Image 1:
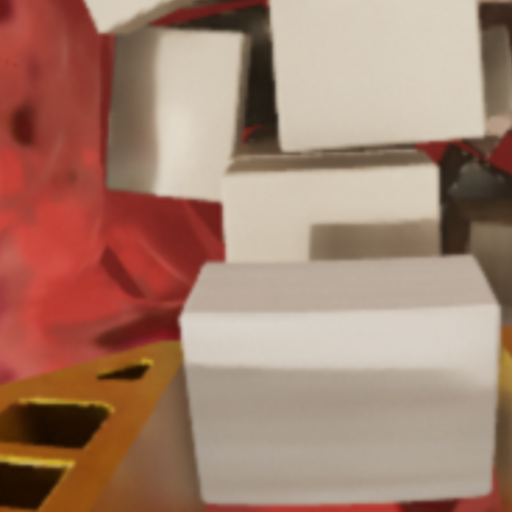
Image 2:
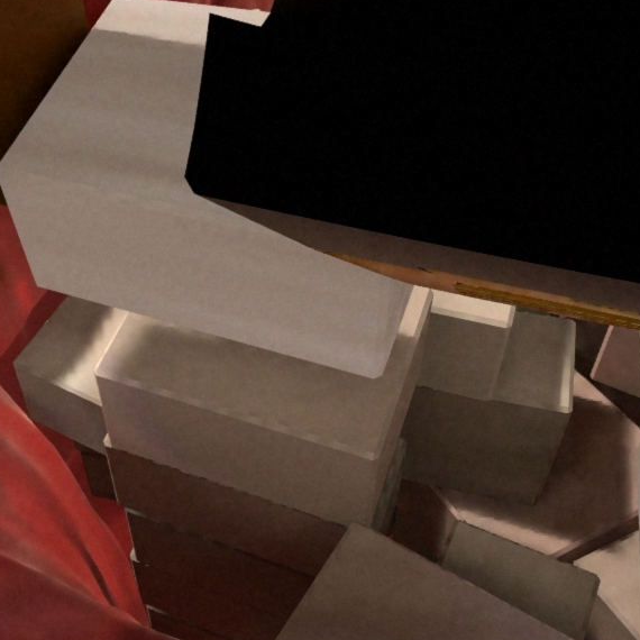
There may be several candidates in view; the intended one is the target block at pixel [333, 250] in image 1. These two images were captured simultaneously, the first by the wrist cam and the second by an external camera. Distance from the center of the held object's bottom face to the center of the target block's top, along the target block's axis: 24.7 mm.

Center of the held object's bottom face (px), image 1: (342, 350)
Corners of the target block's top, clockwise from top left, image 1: (218, 172), (440, 163), (443, 321), (230, 330)
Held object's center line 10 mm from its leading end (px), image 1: (343, 386)
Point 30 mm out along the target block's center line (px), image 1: (335, 312)
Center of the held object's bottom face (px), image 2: (241, 231)
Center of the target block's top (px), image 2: (262, 328)
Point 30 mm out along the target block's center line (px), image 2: (260, 144)
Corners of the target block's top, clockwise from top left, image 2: (172, 226), (437, 286), (379, 460), (88, 371)
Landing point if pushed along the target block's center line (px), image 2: (247, 375)
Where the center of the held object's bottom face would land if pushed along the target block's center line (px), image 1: (339, 293)
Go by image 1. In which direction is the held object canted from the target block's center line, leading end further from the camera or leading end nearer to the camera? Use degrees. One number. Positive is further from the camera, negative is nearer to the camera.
-4
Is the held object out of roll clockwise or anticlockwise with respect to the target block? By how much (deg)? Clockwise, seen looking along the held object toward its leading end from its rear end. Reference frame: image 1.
1 deg clockwise
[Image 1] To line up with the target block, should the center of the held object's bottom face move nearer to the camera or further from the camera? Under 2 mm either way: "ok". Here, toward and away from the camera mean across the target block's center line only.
Nearer
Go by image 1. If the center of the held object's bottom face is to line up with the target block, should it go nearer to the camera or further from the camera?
Nearer
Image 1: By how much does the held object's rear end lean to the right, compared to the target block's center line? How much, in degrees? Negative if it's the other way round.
-1
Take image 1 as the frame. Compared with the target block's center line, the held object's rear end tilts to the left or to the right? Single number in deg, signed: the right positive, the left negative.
-1
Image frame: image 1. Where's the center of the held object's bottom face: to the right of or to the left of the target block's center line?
Right
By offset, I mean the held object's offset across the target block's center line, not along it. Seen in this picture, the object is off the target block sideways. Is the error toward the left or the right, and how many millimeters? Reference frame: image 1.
Toward the right, 0.6 mm
